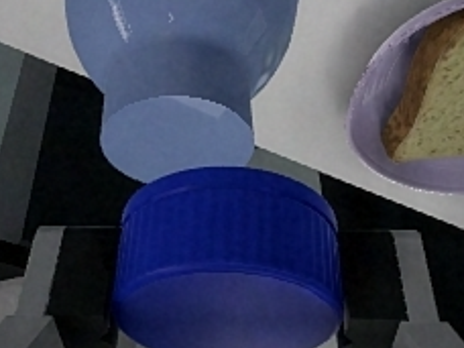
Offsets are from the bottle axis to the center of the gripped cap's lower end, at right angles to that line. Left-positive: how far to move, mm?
10.5 mm
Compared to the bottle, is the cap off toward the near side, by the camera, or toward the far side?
Toward the near side, 8.6 mm.
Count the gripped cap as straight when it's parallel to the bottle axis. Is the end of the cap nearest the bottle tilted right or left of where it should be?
right
